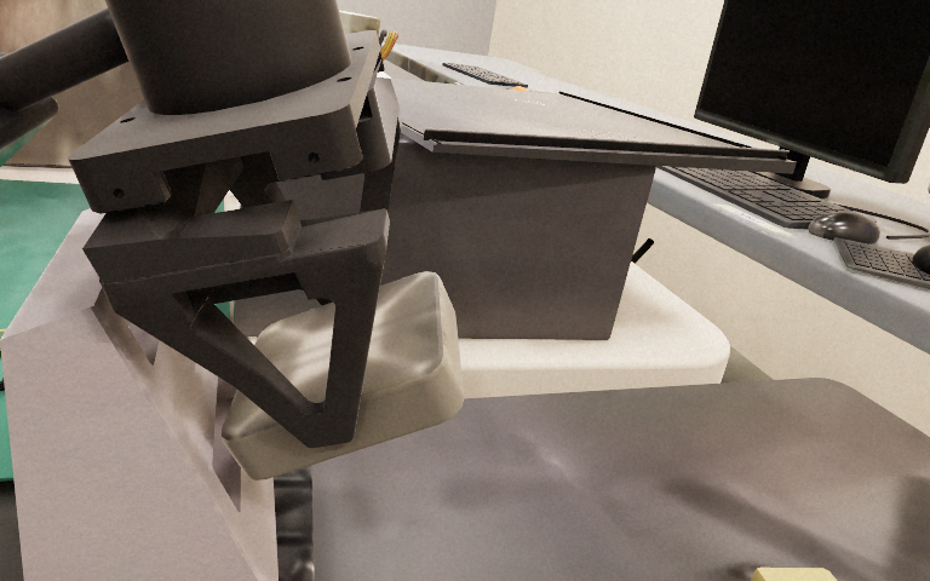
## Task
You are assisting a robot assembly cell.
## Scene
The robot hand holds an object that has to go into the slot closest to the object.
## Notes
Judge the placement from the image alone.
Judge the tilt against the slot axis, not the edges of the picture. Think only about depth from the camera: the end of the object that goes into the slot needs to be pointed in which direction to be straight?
Toward the camera
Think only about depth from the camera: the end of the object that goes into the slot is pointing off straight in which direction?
Away from the camera
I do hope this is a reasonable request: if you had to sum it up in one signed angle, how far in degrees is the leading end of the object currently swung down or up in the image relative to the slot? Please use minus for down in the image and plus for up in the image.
+3°
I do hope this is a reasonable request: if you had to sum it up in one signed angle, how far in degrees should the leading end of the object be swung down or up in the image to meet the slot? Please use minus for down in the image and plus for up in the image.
-3°
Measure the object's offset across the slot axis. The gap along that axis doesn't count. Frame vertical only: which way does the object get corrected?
Toward the bottom
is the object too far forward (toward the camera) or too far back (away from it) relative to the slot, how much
too far forward, 3.5 mm
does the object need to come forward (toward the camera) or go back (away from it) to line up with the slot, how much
back, 3.5 mm
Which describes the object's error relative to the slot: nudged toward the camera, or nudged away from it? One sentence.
It's nudged toward the camera.
